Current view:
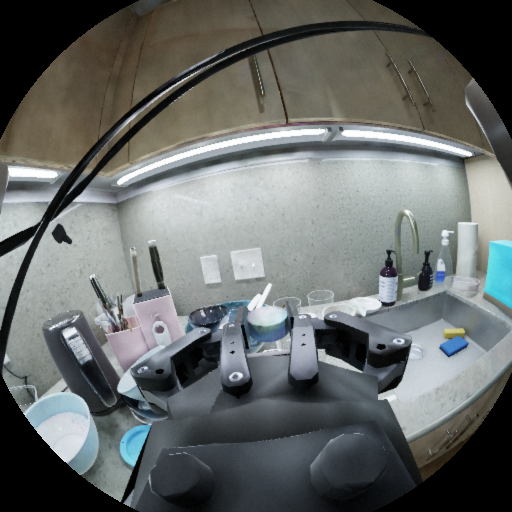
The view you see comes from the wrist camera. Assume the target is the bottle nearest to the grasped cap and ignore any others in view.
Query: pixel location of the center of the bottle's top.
(272, 358)
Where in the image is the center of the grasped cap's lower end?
(269, 330)
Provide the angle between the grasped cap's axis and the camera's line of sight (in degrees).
55.2°
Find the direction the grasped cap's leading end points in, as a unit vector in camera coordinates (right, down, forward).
[0.13, 0.97, 0.22]
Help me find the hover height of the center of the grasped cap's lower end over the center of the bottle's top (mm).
19.2 mm
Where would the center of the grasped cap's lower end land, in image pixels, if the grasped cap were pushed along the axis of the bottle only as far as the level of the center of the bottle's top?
(271, 348)
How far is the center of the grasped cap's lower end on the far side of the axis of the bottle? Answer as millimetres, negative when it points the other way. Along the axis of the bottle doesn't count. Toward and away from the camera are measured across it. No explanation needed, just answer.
+15.2
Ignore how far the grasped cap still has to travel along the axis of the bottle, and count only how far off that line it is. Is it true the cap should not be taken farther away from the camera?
Yes
